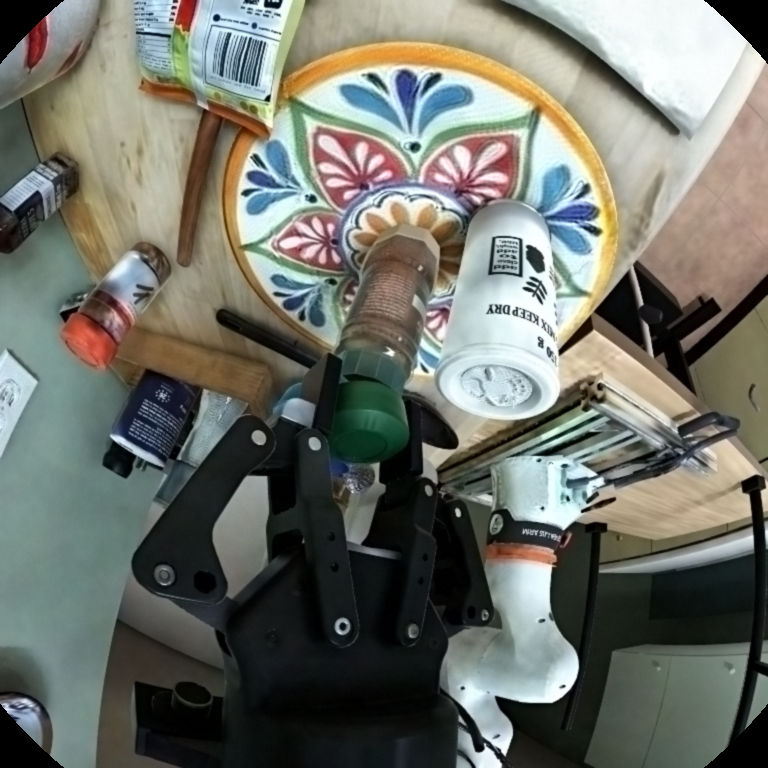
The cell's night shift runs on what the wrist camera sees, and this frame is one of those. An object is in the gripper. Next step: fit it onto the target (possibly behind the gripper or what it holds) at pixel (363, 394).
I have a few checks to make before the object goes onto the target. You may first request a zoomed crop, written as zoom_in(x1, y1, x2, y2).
zoom_in(300, 340, 460, 500)
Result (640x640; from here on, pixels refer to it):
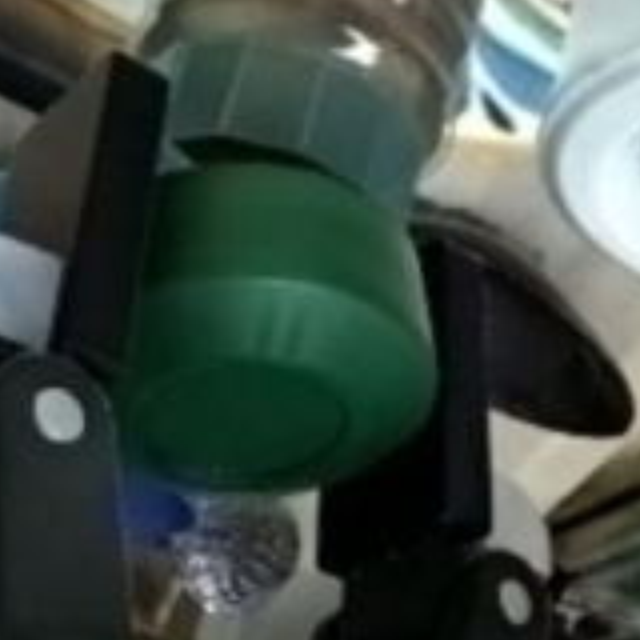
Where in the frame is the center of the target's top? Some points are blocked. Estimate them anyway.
(255, 216)
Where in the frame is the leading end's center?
(238, 287)
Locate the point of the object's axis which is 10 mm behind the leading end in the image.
(239, 361)
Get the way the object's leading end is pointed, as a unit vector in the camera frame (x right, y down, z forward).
[-0.06, -0.72, 0.69]
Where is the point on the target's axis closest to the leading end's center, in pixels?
(235, 286)
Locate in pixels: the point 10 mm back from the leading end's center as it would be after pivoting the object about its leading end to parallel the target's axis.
(215, 368)
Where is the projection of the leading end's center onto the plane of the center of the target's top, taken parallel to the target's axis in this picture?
(258, 218)
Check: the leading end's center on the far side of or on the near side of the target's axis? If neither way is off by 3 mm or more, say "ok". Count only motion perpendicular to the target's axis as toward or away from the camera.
ok
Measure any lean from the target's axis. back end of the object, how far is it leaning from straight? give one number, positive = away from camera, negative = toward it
-15°
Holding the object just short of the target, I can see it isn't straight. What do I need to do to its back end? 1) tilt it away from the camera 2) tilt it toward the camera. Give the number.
1
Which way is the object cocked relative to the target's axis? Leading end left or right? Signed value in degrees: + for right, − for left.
-13
